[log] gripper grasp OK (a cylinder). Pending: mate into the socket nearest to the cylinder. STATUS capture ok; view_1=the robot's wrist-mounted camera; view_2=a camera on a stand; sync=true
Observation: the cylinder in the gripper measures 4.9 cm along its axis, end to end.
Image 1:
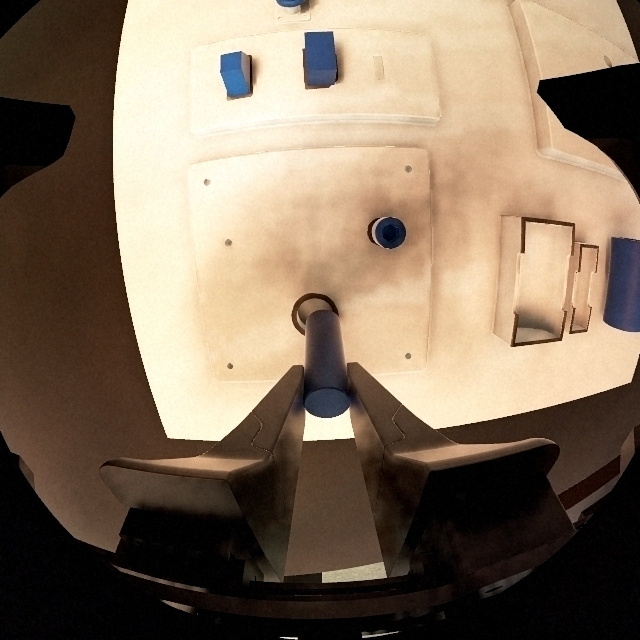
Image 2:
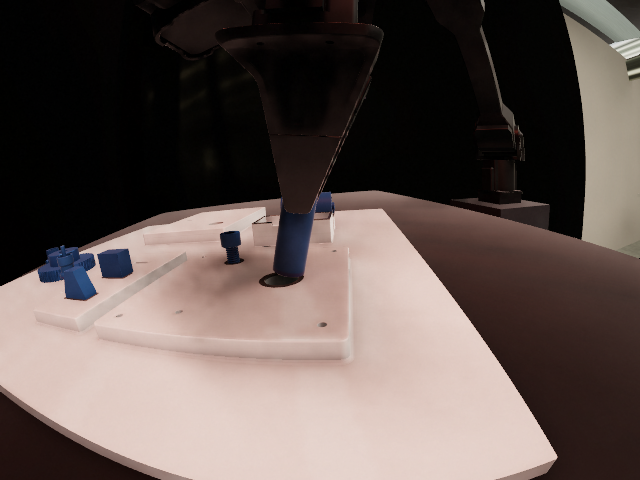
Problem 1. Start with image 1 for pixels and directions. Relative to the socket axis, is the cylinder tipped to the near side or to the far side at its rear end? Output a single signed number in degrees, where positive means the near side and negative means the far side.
-15
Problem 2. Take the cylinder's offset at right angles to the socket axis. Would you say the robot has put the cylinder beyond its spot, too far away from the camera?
Yes
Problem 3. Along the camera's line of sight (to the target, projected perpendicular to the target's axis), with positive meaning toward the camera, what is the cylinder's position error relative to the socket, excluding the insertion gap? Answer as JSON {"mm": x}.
{"mm": -3.0}
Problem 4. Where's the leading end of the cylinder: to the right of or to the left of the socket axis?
right
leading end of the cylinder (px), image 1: (323, 323)
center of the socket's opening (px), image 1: (315, 316)
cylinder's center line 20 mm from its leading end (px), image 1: (324, 350)
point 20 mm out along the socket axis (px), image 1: (314, 331)
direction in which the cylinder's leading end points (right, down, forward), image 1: [-0.02, -0.54, 0.84]
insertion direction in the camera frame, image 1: [-0.01, -0.31, 0.95]
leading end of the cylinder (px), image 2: (288, 271)
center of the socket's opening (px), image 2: (281, 278)
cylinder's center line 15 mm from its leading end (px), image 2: (292, 242)
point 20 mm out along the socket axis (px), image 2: (276, 239)
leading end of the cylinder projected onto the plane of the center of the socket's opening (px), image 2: (289, 276)
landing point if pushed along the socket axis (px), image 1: (323, 322)
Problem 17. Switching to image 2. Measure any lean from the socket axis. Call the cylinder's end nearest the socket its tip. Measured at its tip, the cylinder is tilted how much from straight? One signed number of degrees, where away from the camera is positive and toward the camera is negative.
+4°
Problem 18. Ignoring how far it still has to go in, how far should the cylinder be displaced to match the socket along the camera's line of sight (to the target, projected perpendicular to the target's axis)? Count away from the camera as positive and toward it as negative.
-2.7 mm
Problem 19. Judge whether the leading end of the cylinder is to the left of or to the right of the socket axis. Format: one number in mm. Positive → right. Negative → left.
+3.9
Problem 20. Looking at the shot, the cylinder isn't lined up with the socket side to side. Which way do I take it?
Left
